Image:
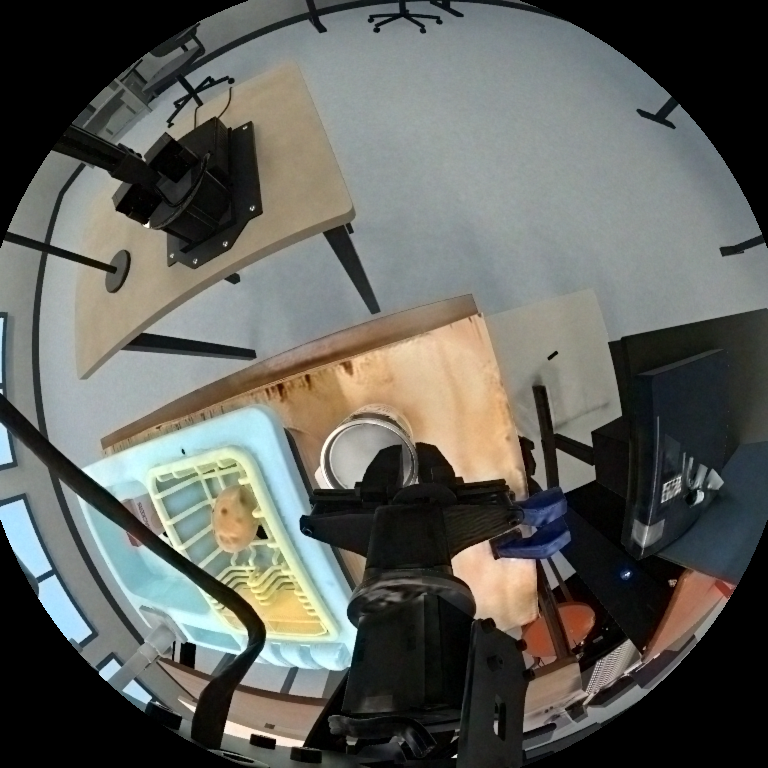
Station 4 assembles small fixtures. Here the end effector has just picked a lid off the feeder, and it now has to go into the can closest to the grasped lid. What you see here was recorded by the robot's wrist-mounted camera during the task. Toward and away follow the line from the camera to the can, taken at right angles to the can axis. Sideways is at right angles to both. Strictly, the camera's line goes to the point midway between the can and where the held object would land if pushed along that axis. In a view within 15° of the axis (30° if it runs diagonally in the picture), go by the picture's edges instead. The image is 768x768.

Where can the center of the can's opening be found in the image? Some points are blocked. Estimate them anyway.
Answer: (370, 454)
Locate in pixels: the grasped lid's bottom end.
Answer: (370, 461)
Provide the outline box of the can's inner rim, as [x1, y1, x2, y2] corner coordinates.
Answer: [330, 412, 412, 492]
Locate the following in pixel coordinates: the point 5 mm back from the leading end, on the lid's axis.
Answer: (369, 464)
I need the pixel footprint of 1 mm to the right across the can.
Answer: 1.5
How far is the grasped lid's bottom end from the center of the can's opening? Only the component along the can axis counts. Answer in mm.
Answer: 12.0 mm
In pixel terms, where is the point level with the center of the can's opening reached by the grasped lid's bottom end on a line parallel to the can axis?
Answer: (372, 456)
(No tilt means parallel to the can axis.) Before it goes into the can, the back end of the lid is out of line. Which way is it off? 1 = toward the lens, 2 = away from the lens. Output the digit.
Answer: 2
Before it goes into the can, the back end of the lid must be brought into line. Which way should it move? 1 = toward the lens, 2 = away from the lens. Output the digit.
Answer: 1
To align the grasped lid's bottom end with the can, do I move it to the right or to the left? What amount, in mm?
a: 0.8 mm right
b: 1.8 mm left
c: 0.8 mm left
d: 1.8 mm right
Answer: b
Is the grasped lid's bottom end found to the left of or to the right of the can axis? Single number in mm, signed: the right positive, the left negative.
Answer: 1.8
